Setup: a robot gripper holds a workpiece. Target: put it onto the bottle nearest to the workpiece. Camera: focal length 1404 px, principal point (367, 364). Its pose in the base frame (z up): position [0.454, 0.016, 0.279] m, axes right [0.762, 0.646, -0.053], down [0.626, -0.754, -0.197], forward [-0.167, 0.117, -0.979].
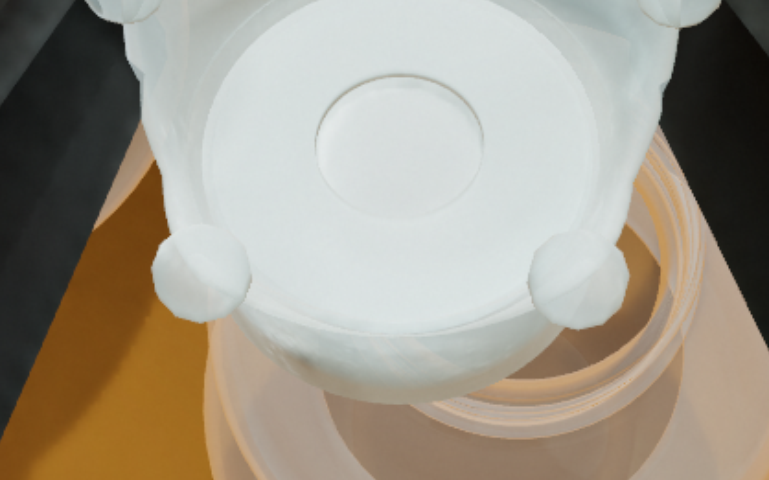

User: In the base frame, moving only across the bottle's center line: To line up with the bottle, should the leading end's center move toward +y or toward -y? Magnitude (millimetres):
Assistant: +y, 9 mm
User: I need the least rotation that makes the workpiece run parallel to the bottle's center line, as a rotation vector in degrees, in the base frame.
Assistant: [8, 6, 0]
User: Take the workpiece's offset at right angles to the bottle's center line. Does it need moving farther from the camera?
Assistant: Yes.
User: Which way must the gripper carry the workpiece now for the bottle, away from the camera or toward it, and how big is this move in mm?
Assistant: Away from the camera, 2 mm.
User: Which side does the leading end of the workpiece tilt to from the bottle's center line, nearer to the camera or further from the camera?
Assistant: nearer
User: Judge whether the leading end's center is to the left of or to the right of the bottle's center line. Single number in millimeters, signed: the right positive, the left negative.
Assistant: -12
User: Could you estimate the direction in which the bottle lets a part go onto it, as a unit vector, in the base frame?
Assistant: [0.00, 0.00, -1.00]
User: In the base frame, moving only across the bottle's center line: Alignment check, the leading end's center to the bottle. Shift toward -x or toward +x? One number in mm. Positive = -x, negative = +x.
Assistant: -8
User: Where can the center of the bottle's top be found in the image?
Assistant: (520, 221)
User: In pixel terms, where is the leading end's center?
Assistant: (401, 220)
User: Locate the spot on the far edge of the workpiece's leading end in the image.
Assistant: (411, 53)
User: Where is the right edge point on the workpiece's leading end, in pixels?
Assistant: (599, 228)
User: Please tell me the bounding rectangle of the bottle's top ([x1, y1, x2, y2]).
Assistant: [339, 55, 702, 397]
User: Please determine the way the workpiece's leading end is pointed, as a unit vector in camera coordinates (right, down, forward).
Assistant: [0.04, 0.36, 0.93]
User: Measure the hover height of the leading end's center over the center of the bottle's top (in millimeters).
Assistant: 5 mm
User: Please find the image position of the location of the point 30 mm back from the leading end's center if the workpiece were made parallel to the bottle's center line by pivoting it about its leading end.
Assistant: (390, 105)
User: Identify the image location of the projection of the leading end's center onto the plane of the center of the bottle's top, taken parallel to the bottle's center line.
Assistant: (403, 234)
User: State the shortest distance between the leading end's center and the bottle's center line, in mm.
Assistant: 12 mm
